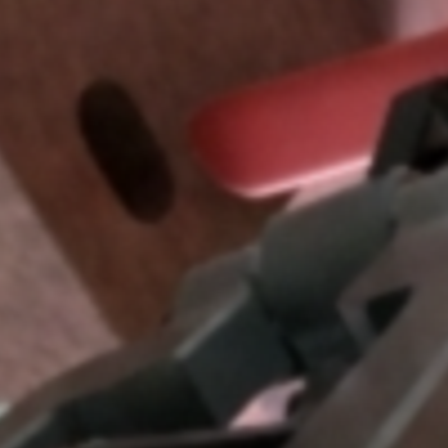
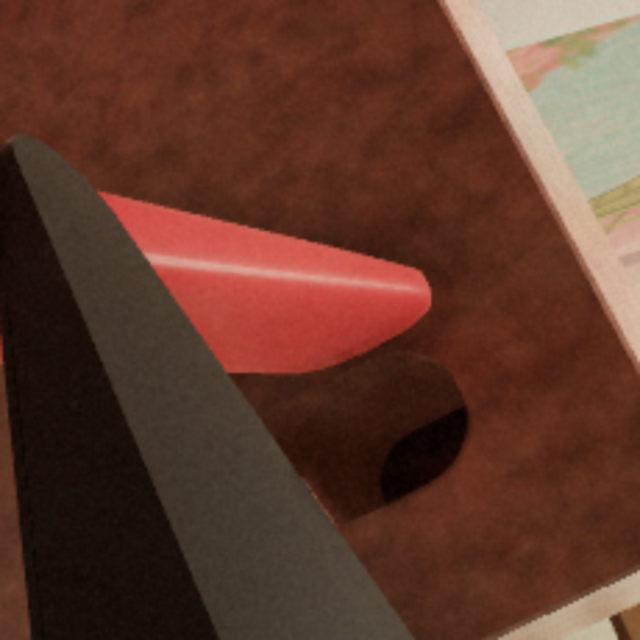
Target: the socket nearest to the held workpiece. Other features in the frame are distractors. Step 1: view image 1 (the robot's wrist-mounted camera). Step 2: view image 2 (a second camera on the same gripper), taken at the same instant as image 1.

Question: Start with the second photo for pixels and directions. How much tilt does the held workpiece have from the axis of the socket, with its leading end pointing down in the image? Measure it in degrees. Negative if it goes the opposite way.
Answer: -6
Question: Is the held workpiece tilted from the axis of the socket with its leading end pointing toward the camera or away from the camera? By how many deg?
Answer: toward, 1°
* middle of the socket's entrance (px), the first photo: (127, 151)
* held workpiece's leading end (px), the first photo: (202, 157)
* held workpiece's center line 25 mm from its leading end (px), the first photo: (351, 114)
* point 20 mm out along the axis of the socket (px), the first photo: (253, 123)
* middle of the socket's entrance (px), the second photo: (357, 440)
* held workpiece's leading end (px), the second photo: (376, 324)
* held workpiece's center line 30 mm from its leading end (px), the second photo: (226, 303)
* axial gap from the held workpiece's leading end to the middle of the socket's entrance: 4.1 mm
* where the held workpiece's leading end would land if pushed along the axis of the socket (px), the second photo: (390, 331)
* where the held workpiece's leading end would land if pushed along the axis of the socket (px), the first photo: (178, 162)
